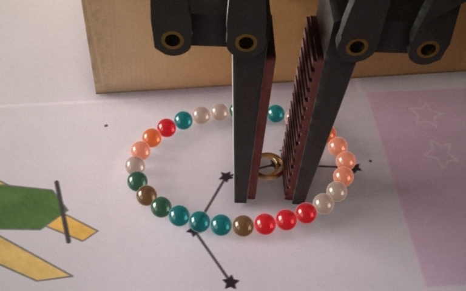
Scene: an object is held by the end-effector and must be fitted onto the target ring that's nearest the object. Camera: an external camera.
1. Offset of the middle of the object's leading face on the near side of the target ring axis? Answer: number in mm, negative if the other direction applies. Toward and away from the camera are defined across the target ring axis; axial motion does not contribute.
+3.2
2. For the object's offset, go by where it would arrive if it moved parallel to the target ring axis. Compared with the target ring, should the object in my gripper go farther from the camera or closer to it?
It should go farther from the camera.
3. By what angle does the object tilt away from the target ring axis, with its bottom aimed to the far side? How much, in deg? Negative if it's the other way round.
0
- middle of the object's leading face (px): [269, 167]
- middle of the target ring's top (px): [262, 163]
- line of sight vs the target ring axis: 40°
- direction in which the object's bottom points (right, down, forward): [-0.06, 0.66, 0.75]
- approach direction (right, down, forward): [0.01, 0.66, 0.75]
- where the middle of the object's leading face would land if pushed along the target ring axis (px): [268, 170]
